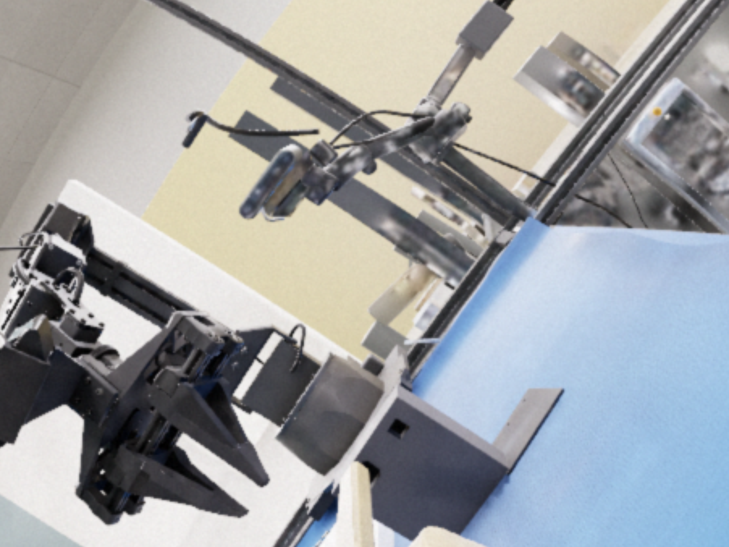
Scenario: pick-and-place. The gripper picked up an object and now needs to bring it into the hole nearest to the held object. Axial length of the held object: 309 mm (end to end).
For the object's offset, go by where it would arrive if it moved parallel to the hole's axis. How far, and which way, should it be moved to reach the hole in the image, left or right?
6.0 mm right

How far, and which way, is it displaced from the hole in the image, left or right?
6.0 mm left

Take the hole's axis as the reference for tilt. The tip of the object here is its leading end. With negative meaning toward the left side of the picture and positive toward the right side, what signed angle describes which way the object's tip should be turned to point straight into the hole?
+3°

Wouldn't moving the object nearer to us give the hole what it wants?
No

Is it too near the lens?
Yes

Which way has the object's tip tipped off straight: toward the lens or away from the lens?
Away from the lens, by 6°.

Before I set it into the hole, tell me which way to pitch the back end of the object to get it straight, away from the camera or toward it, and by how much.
Away from the camera by 6°

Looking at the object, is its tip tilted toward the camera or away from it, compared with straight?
away
